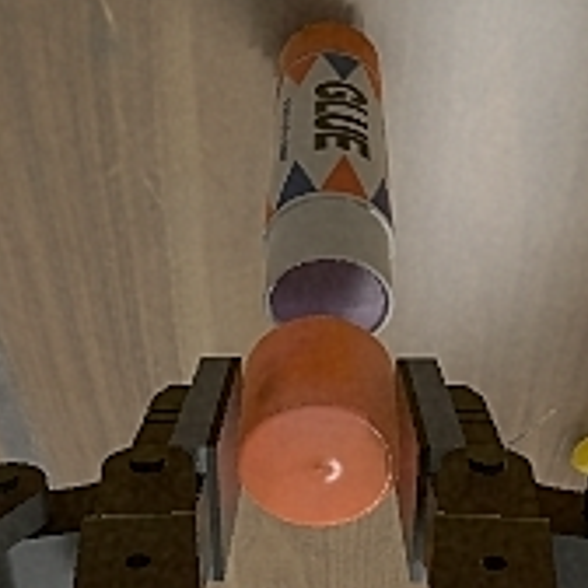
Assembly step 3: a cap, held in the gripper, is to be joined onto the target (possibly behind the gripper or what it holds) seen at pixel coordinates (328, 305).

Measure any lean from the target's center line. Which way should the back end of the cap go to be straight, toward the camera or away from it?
Away from the camera, by 13°.

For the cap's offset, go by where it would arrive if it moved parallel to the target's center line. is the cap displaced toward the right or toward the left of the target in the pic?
toward the left

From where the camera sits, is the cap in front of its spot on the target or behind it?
behind

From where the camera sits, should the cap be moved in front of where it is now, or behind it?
in front

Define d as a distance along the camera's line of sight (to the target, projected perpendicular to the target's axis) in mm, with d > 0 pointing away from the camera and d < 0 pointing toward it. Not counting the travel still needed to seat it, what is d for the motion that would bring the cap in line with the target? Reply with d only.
-3
